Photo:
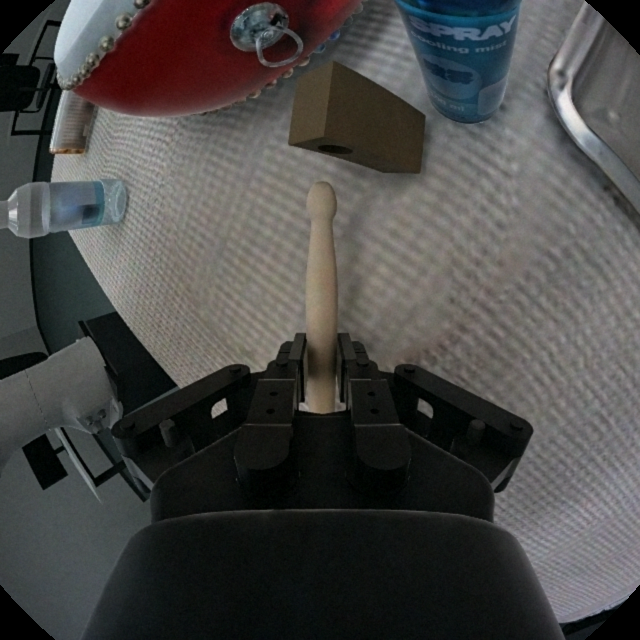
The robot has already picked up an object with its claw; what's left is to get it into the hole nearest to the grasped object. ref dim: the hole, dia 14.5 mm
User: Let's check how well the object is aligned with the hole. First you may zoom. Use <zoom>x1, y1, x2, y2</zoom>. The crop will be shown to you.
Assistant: <zoom>220, 90, 420, 290</zoom>
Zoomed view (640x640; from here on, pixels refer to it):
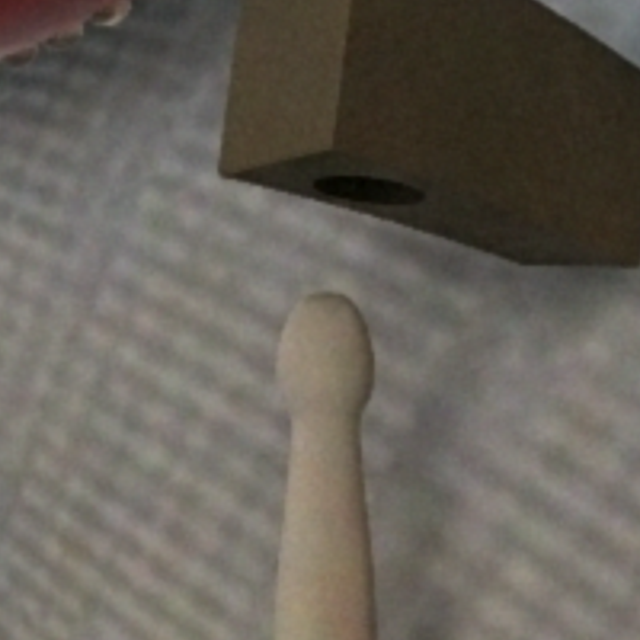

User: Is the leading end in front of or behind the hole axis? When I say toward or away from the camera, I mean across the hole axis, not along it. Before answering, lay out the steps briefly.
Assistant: Leading end at (325, 292), hole at (368, 190)
Gap along the axis ≈ 13.3 mm
Pushed straight in, it lands at (336, 200)
Its miss has a component of 13.6 px away from the viewer
Scale that way ≈ 1.66 px/mm
Offset = 13.6 / 1.66 = 8.2 mm
Answer: behind

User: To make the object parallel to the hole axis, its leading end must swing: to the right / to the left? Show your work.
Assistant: Leading end at (325, 292)
30 mm back along its center line: (326, 504)
If it were straight, that would be at (301, 504)
The difference has a component of 24.4 px to the right
At about 7.14 px/mm, that's 24.4 / 7.14 = 3.4 mm
Its back end leans asin(3.4 / 30) = 7° that way, so its leading end points to the left
Answer: right

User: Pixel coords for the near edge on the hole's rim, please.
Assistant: (371, 177)

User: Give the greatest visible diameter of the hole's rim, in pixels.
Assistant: 114

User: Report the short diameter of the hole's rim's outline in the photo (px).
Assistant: 26

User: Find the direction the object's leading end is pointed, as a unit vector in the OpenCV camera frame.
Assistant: [0.00, -0.92, -0.39]
